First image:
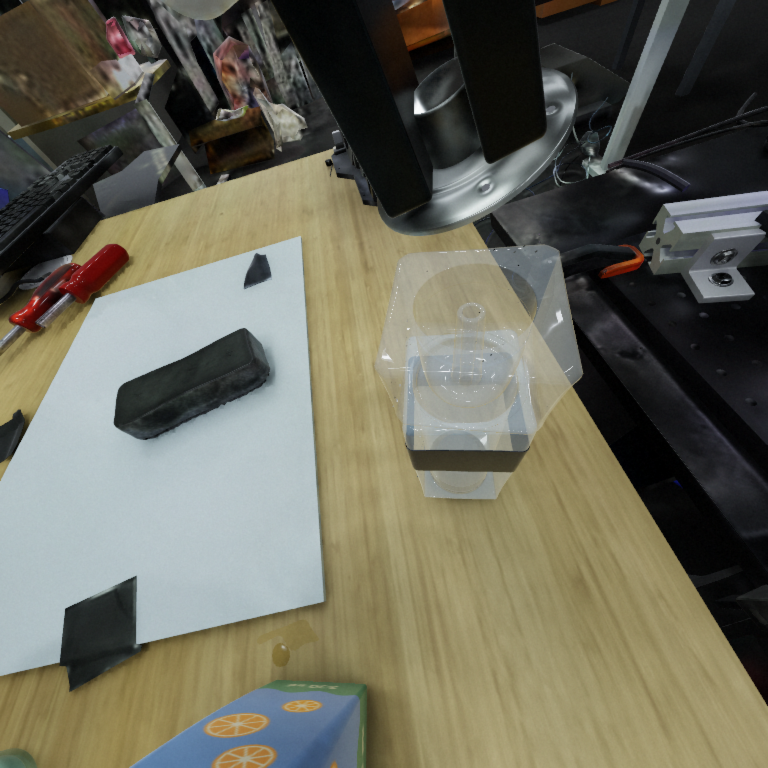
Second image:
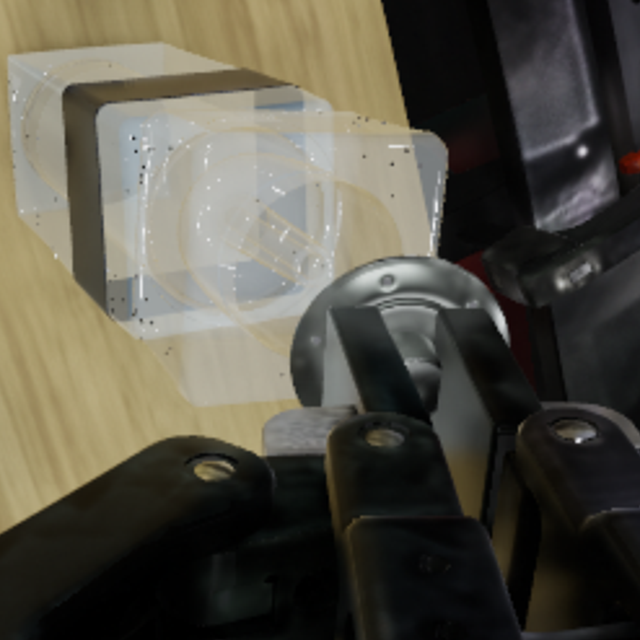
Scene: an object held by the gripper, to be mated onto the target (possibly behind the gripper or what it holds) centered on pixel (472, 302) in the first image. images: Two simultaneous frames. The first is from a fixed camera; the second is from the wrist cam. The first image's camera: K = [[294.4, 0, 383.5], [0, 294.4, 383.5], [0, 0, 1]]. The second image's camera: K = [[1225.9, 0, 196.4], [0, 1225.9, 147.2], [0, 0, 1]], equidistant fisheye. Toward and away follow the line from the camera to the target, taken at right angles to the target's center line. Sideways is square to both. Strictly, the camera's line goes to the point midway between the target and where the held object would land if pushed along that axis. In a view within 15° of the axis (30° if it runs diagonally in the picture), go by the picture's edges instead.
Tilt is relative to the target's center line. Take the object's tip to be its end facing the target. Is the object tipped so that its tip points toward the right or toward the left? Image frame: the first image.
Its tip points toward the right.

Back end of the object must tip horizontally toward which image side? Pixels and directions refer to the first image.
Right

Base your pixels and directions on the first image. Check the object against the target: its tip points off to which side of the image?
Right

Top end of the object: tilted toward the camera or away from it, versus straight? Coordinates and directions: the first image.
Toward

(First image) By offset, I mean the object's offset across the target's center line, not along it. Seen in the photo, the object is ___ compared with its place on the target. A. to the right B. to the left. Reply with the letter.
B

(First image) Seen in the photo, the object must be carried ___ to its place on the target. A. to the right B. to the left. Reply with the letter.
A

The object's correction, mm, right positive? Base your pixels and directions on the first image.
3.6 mm

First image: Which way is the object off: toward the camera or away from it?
Toward the camera, 2.7 mm.

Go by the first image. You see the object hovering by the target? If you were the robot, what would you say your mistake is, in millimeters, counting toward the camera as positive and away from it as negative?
+2.7 mm

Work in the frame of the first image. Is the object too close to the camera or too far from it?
Too close
